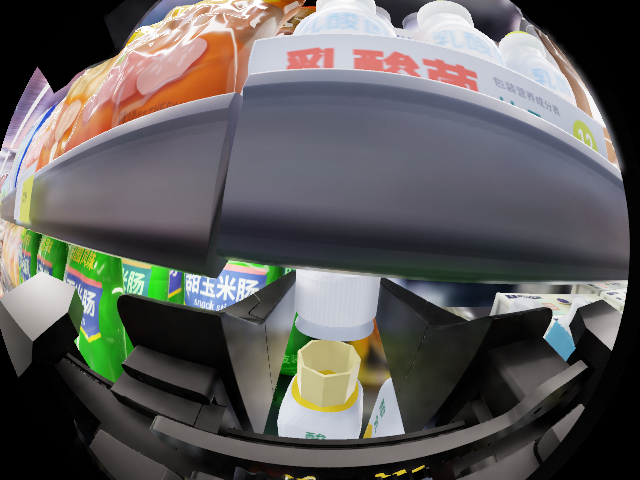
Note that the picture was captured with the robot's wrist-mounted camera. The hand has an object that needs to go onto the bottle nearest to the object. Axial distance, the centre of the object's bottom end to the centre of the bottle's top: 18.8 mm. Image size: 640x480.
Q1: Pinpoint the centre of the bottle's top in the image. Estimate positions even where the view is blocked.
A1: [329, 355]
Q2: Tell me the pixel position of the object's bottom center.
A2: [335, 321]
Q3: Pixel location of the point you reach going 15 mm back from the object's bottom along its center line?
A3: [337, 291]
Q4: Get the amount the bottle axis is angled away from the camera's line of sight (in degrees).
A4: 50.7
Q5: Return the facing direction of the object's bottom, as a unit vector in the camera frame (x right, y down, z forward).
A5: [-0.05, 0.99, 0.11]
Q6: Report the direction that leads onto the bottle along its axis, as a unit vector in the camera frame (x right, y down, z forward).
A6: [-0.06, 0.98, 0.18]
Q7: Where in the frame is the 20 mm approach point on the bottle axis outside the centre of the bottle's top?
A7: [332, 322]
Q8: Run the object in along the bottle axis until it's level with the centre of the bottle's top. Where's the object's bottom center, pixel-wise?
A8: [331, 352]
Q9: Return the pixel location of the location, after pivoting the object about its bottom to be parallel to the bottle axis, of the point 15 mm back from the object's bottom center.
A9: [338, 291]
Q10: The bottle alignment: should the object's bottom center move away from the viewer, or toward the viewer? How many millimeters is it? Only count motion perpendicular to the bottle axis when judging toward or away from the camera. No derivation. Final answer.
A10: 3 mm toward
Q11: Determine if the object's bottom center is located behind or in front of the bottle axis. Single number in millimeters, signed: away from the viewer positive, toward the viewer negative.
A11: +3
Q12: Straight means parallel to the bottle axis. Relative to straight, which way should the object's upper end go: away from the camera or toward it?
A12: Its upper end should go toward the camera.
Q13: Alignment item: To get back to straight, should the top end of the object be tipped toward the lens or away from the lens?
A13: The top end should be tipped 4.0° toward the lens.
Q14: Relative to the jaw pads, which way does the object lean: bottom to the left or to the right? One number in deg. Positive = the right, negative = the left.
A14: +0.8
